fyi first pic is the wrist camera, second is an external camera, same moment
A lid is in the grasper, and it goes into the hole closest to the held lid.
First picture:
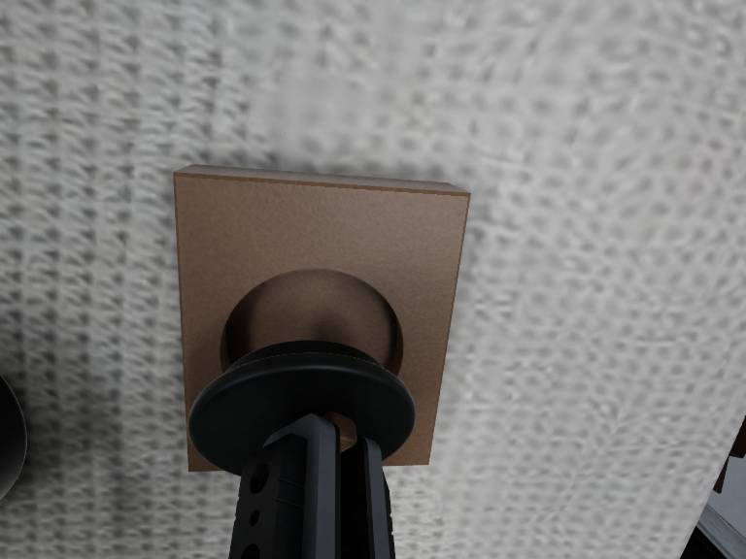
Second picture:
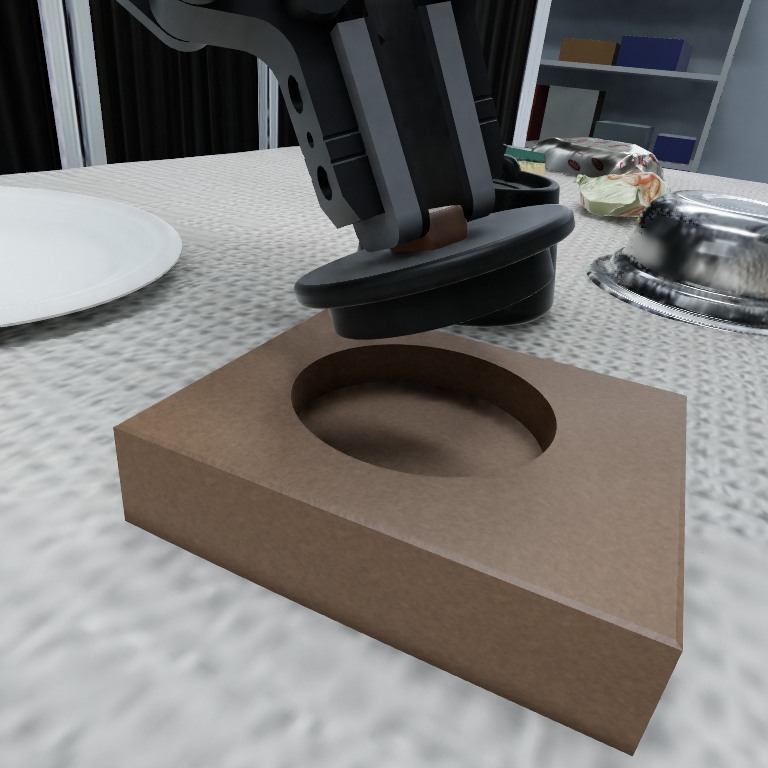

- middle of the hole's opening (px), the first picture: (314, 354)
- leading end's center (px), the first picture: (305, 394)
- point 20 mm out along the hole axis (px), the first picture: (315, 387)
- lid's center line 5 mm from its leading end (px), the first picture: (305, 409)
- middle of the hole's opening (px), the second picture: (423, 398)
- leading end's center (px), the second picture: (441, 300)
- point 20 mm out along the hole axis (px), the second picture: (435, 317)
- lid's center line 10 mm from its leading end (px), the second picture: (430, 255)
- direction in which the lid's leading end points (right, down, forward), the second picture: [0.27, 0.91, 0.31]
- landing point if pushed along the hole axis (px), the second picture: (427, 393)
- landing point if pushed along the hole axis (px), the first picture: (305, 354)
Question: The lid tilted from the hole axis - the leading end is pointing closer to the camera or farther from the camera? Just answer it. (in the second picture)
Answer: closer
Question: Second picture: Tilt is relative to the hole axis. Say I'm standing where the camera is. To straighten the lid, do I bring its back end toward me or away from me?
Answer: Toward
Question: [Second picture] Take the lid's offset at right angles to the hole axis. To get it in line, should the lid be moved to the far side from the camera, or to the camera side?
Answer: To the camera side, 2.7 mm.
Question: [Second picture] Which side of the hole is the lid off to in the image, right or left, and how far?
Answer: Right, 0.8 mm
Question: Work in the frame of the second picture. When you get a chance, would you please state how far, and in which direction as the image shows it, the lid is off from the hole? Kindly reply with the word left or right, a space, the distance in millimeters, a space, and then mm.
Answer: right 0.8 mm
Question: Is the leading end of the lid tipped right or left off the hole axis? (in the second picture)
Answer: right
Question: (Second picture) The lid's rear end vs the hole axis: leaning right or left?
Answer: left
